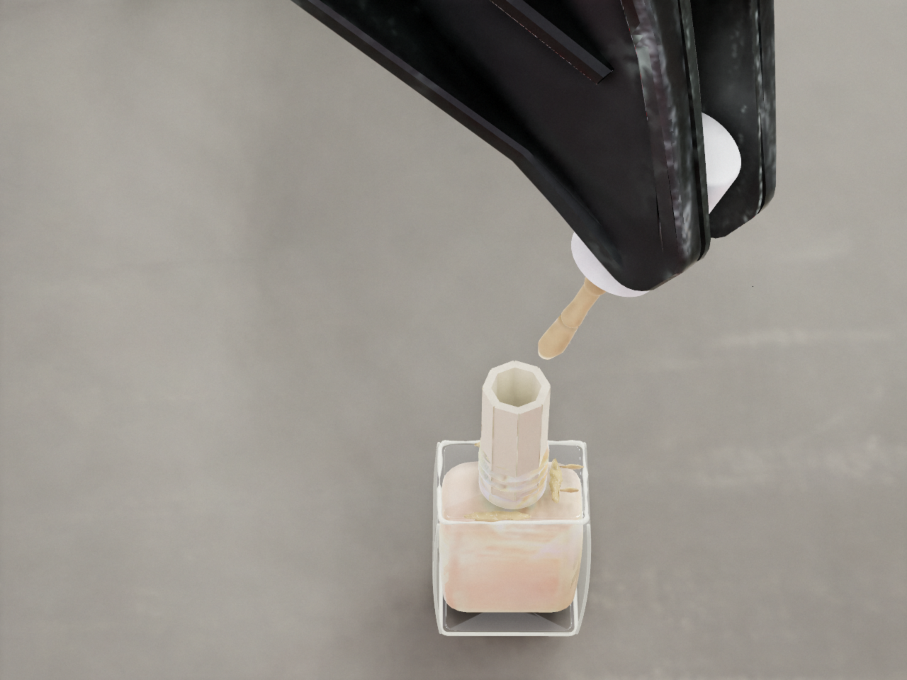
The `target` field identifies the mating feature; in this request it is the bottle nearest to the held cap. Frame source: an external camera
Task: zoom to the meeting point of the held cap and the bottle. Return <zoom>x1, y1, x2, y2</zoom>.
<zoom>480, 260, 690, 470</zoom>
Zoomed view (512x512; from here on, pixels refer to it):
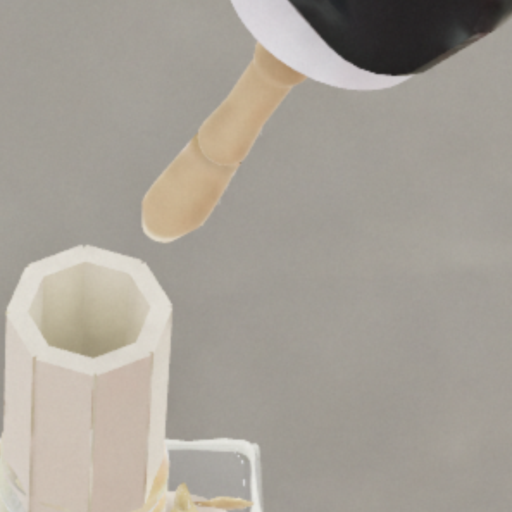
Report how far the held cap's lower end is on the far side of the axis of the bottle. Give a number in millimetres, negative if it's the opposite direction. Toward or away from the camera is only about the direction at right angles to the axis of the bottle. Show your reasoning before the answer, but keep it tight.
Leading end at [158, 231], bottle at [88, 309]
Gap along the axis ≈ 4.1 mm
Pushed straight in, it lands at [156, 268]
Its miss has a component of 44.4 px to the far side
Scale that way ≈ 11.55 px/mm
Offset = 44.4 / 11.55 = 3.8 mm
=> 3.8
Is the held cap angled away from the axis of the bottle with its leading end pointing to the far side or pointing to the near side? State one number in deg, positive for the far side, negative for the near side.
1
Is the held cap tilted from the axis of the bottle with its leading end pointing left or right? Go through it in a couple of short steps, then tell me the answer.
Leading end at [158, 231]
20 mm back along its center line: [282, 59]
If it were straight, that would be at [169, 36]
The difference has a component of 113.9 px right
At about 15.5 px/mm, that's 113.9 / 15.5 = 7.3 mm
Its tail end leans asin(7.3 / 20) = 21° that way, so its leading end points left
=> Left
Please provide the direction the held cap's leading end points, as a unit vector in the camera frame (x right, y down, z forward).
[-0.37, 0.56, 0.74]
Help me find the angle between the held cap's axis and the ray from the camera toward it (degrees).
43°
